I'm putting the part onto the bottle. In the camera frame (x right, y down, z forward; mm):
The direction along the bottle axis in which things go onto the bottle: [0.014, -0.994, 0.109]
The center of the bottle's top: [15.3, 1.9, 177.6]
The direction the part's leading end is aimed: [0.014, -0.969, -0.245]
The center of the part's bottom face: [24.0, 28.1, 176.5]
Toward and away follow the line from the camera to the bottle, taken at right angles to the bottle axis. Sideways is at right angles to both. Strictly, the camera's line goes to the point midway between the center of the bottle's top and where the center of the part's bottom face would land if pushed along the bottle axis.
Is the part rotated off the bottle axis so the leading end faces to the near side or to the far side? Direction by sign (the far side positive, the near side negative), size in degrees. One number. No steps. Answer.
-20

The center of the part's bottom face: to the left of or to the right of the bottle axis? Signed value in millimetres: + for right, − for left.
8.9

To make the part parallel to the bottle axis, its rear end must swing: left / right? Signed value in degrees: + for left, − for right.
-2

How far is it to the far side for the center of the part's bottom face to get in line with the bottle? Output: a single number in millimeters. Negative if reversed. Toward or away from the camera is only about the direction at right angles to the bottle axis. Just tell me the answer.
-2.8
